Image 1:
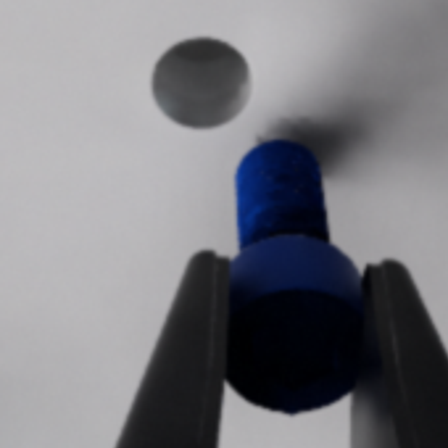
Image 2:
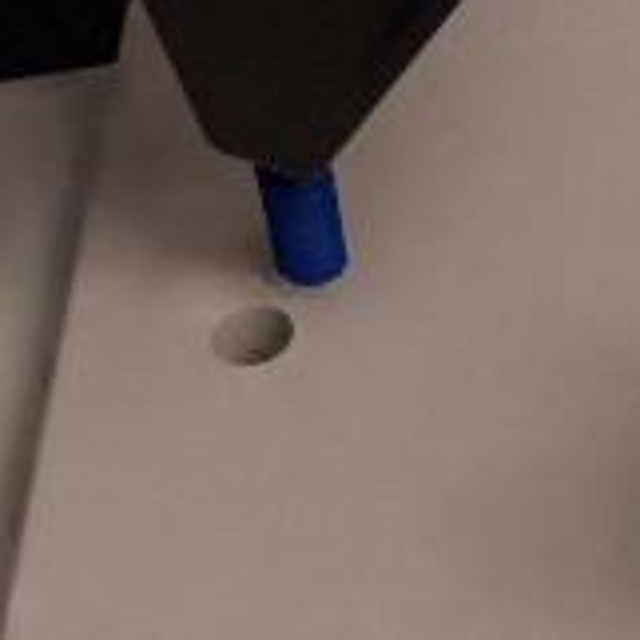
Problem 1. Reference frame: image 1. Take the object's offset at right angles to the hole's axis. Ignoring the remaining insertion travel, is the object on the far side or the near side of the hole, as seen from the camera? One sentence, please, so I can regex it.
It is on the far side.
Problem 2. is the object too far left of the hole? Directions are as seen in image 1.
no
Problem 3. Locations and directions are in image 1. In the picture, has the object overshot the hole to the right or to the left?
It has overshot to the right.
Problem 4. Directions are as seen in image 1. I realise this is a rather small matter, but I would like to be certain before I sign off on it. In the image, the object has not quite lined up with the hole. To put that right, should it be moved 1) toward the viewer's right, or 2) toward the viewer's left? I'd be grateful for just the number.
2
